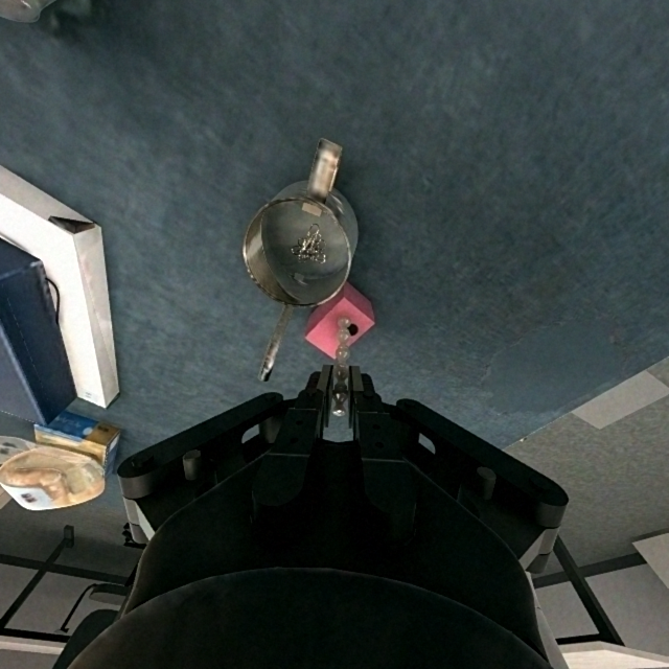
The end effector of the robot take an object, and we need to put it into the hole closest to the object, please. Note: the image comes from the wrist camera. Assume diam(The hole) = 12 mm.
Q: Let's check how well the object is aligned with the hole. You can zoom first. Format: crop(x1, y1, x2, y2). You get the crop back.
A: crop(290, 280, 400, 390)
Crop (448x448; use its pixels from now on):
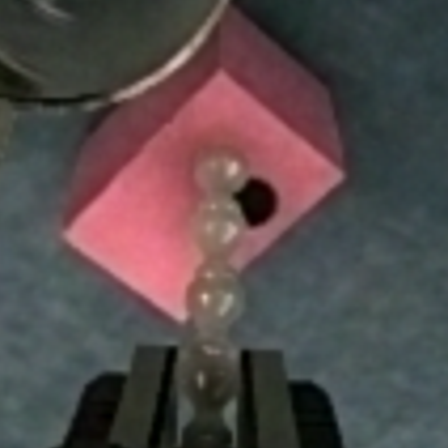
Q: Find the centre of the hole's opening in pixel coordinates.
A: x=248, y=203
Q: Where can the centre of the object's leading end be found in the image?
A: x=222, y=161
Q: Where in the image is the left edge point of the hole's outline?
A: x=220, y=203
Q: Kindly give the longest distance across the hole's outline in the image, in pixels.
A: 56
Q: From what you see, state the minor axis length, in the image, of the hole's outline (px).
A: 48
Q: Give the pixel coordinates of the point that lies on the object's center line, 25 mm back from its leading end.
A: x=216, y=259
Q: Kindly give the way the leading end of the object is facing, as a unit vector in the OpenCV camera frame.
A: [0.07, -0.77, 0.64]
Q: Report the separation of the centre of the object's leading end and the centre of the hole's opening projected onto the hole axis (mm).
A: 2.0
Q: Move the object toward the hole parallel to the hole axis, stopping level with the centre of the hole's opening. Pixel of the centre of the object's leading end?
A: x=222, y=156
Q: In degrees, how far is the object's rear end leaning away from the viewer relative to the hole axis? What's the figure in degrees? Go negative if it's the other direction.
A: +17.7
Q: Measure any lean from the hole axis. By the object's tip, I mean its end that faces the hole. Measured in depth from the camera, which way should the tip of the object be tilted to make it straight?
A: Away from the camera
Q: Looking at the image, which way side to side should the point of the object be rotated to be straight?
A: Left
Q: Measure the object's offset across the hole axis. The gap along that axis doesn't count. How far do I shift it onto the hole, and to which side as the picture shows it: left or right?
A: 5.4 mm to the right
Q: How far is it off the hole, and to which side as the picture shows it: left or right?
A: 5.4 mm to the left
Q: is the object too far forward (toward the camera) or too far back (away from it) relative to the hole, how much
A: too far forward, 11.2 mm
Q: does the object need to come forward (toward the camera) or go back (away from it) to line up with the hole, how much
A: back, 11.2 mm
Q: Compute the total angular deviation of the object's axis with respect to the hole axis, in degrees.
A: 17.9
